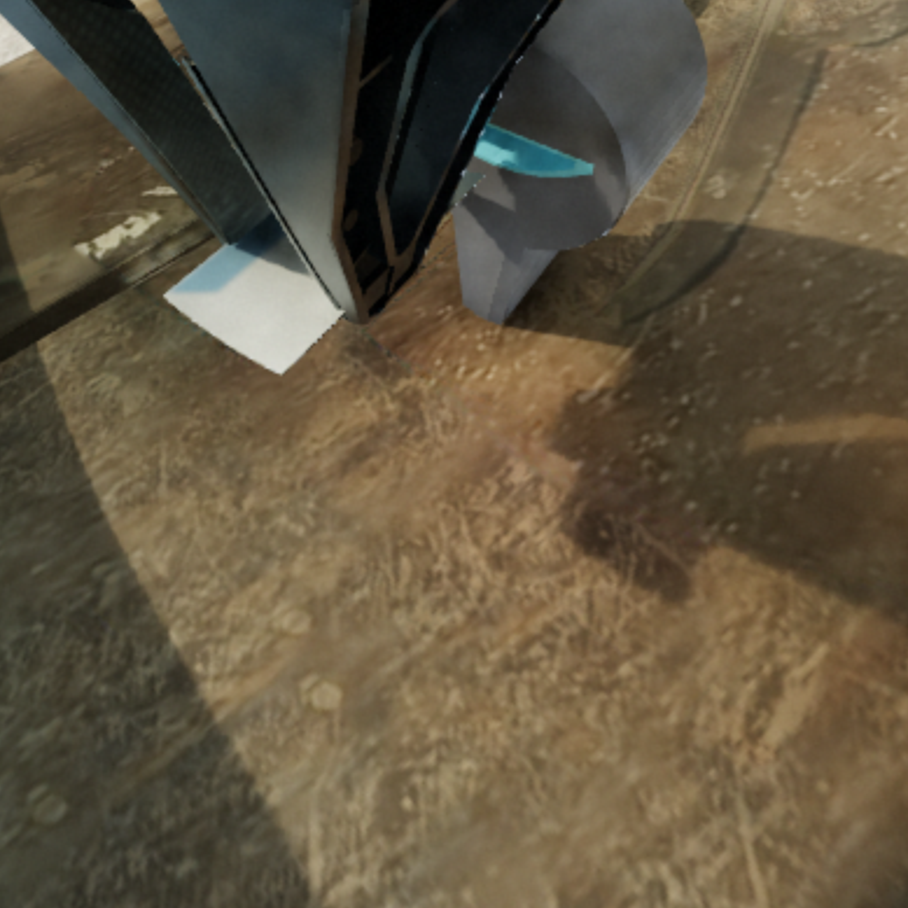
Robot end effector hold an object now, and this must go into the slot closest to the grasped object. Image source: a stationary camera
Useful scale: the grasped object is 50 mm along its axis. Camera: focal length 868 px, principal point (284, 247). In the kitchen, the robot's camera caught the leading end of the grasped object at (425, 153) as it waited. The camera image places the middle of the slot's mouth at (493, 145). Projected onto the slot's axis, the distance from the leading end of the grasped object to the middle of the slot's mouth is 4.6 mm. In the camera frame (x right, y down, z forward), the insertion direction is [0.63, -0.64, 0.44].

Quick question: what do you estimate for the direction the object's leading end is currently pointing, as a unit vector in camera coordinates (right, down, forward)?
[0.65, -0.56, 0.51]
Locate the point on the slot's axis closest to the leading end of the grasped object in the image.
(477, 162)
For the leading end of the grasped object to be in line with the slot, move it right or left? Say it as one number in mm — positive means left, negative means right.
-7.2
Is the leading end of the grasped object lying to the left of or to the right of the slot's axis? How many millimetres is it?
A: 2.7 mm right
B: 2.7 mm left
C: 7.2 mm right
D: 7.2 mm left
D
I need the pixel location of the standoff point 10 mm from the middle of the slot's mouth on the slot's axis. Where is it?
(459, 182)
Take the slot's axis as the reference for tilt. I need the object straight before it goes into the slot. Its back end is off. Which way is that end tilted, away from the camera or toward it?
Toward the camera.
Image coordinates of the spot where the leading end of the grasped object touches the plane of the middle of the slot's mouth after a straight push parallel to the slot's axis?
(441, 137)
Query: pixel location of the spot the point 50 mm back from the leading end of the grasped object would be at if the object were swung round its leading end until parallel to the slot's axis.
(227, 361)
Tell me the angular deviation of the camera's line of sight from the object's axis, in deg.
48 degrees
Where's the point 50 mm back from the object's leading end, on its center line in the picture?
(220, 337)
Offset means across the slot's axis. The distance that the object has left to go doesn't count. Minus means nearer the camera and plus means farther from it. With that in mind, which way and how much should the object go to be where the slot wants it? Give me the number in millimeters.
-7.4 mm
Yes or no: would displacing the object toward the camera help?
Yes
